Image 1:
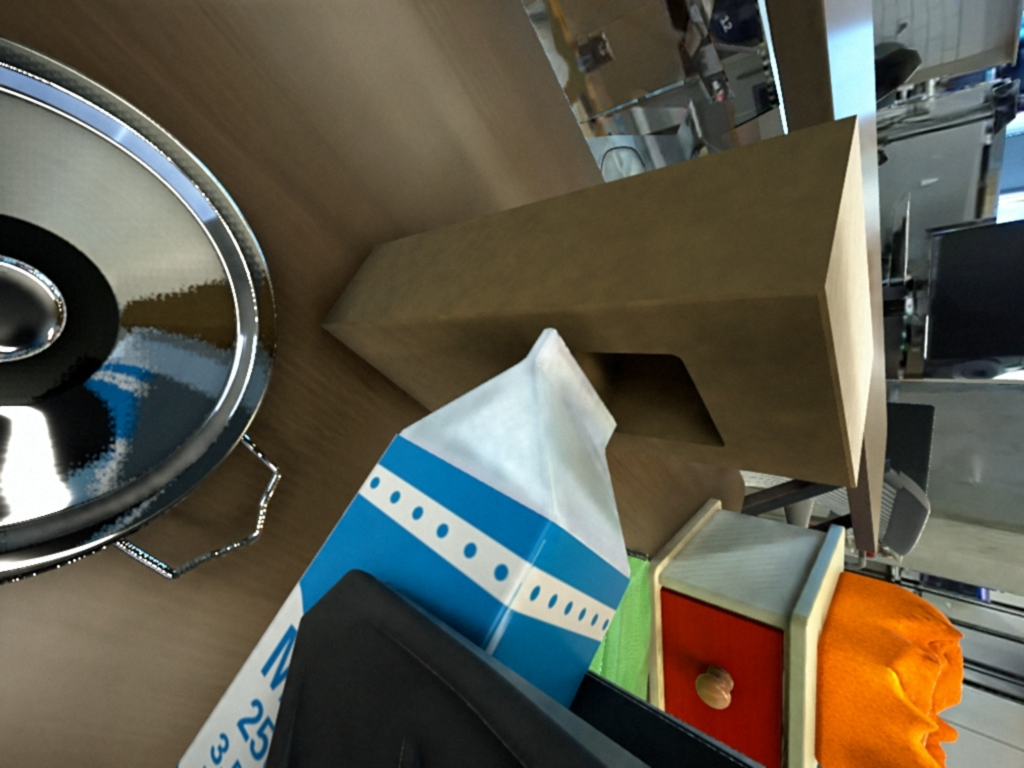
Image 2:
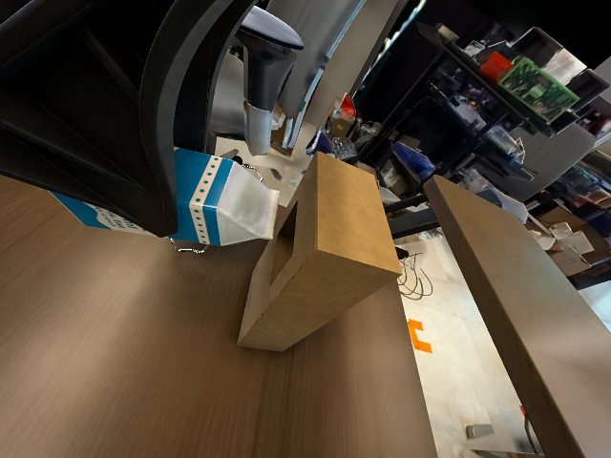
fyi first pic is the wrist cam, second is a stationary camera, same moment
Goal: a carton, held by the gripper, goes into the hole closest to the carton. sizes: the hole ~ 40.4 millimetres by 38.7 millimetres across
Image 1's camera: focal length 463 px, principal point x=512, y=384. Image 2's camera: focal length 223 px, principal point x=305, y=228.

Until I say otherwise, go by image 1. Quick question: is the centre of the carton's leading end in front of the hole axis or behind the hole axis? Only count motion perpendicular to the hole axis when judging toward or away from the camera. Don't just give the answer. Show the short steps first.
Image 1: leading end at x=587, y=379, hole at x=625, y=399
Image 2: leading end at x=276, y=214, hole at x=283, y=243
Let g be the gap along the axis, d the offset away from image 1's camera, and s the offset to the right in image 1
s ≈ -9.7 mm
In image 1 it looks -1.3 mm out along the axis: 0.9 g + 0.43 d + 0.02 s = -1.3
In image 2 it looks -16.5 mm across the axis (down is positive): 1.0 d - 0.07 s = -16.5
Solving: g = 7.0 mm, d = -17.2 mm
=> in front
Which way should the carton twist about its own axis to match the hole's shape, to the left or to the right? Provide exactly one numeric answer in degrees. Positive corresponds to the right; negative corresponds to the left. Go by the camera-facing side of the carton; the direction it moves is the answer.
-7
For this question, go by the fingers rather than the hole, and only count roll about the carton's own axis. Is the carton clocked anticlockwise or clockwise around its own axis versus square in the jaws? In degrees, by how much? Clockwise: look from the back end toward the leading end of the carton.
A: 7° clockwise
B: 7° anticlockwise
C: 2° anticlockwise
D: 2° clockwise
A
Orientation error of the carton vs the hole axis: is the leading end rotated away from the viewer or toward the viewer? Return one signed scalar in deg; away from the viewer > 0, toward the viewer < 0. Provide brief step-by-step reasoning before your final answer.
If it were straight, the carton would be seen about 64° from end-on
It's seen about 70° from end-on
Its back end leans 70 - 64 = 6° away from the viewer, so its leading end points toward the viewer
=> -6
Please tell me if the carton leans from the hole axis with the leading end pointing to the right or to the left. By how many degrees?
7° right
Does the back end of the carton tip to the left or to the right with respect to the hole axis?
left
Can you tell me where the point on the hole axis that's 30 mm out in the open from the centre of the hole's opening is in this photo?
x=584, y=513
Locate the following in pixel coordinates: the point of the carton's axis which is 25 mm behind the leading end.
x=528, y=483
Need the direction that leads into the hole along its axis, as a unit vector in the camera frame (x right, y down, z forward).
[0.40, -0.84, 0.38]
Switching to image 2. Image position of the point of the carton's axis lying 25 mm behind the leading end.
x=236, y=206
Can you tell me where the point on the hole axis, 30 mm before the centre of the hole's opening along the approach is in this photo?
x=232, y=228
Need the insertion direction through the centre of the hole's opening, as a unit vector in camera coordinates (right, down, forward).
[0.91, 0.29, 0.28]
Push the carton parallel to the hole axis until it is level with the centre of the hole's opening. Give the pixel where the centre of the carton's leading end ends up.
x=287, y=217
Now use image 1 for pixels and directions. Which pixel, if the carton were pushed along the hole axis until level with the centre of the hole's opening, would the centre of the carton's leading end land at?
x=597, y=352
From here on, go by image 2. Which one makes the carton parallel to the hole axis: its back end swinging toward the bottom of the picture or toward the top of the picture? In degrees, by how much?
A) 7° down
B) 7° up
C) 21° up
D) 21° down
B
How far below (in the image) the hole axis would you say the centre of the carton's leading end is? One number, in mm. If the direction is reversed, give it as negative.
-15.8
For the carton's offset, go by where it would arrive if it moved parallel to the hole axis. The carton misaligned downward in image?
No
